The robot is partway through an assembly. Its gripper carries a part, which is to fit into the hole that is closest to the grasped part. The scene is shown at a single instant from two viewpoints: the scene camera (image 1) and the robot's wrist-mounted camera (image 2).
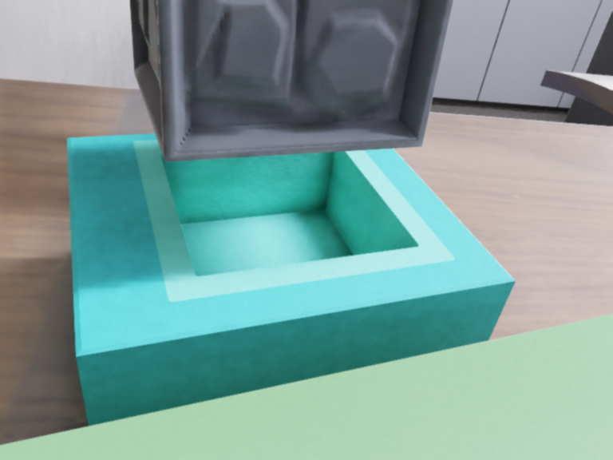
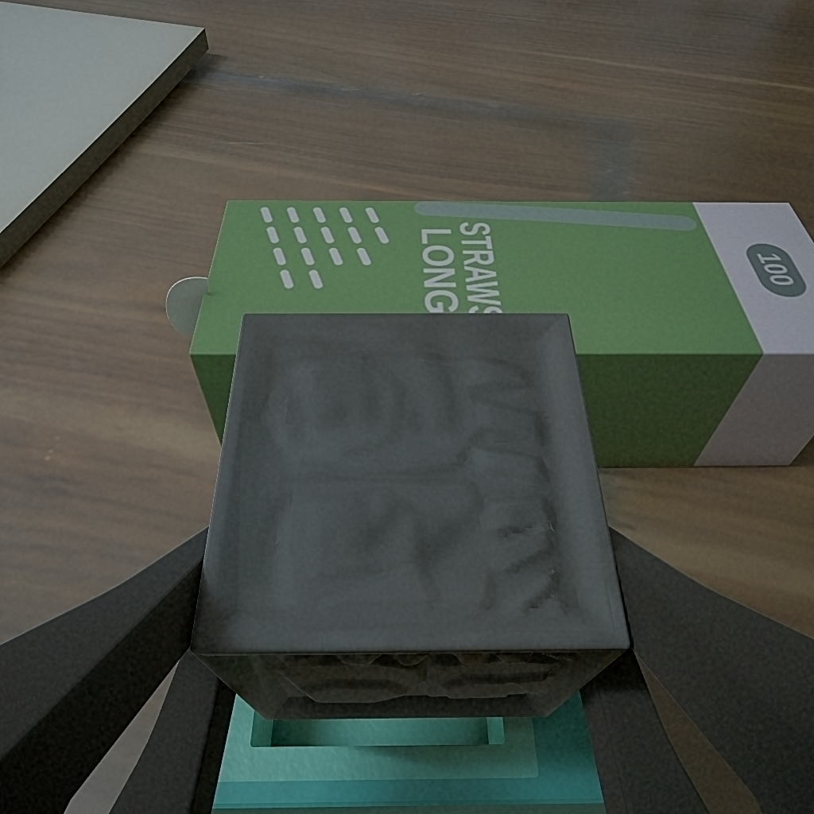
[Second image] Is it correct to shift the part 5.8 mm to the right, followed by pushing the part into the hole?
No. That move goes the wrong way. Tilt the part's tail end 6° away from the viewer, pivoting on its leading end. Shift the part 5.8 mm to the left. Then slide it straight in.
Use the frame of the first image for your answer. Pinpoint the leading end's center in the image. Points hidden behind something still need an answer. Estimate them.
[265, 108]
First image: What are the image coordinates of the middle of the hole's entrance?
[280, 195]
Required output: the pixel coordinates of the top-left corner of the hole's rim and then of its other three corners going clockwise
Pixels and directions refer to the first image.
[159, 150], [336, 140], [419, 246], [195, 276]
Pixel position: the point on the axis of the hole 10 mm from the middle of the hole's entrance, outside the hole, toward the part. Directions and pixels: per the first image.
[283, 161]
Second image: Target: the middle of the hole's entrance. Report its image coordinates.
[379, 620]
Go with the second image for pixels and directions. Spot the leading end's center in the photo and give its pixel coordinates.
[405, 578]
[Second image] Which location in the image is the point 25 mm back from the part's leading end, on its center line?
[406, 532]
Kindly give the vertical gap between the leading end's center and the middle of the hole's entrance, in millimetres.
24.4 mm
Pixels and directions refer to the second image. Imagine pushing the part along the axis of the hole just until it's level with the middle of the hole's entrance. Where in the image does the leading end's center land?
[403, 622]
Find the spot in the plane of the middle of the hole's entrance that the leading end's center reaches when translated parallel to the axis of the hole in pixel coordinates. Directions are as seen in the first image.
[258, 196]
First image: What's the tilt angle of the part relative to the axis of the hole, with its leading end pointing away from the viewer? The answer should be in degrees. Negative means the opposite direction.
-5
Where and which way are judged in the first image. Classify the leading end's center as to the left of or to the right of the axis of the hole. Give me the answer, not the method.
Left
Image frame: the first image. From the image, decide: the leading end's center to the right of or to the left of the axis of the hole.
Left
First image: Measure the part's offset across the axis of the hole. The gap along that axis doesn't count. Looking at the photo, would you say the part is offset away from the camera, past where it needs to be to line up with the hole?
No
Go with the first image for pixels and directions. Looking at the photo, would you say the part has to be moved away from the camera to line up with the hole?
Yes
